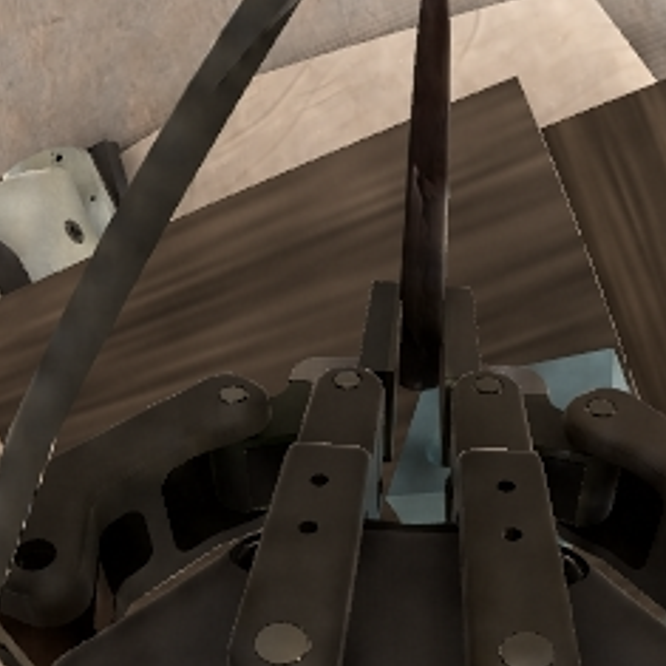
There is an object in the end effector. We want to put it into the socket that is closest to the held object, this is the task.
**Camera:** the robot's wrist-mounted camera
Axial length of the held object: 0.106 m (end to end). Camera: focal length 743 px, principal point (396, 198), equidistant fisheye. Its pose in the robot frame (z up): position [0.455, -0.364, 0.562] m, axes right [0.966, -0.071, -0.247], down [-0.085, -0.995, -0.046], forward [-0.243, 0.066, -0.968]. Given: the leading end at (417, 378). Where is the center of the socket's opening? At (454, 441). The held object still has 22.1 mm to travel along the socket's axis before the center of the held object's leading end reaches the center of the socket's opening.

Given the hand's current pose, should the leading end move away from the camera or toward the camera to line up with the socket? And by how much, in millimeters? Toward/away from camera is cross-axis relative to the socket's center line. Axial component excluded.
0.0 mm
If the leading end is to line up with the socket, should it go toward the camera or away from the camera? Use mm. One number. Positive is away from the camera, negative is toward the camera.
0.0
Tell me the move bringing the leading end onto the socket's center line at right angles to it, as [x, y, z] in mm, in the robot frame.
[0.0, 0.0, -0.1]
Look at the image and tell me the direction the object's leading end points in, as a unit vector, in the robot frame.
[-0.20, -0.88, -0.43]
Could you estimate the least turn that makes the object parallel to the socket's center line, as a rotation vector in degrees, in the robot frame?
[5, -12, 23]
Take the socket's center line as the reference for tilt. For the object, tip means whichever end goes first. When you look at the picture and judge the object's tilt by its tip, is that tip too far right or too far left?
The tip is too far left.
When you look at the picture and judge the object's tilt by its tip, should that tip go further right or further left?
The tip should go further right.
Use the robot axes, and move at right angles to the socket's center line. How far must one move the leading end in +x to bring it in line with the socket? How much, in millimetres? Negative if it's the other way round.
0.0
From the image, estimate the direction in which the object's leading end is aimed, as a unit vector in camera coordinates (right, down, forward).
[-0.03, 0.91, 0.41]
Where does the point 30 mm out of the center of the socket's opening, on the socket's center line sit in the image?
(403, 352)
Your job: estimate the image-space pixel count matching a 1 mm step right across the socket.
4.1
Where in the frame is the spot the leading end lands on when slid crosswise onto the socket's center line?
(418, 377)
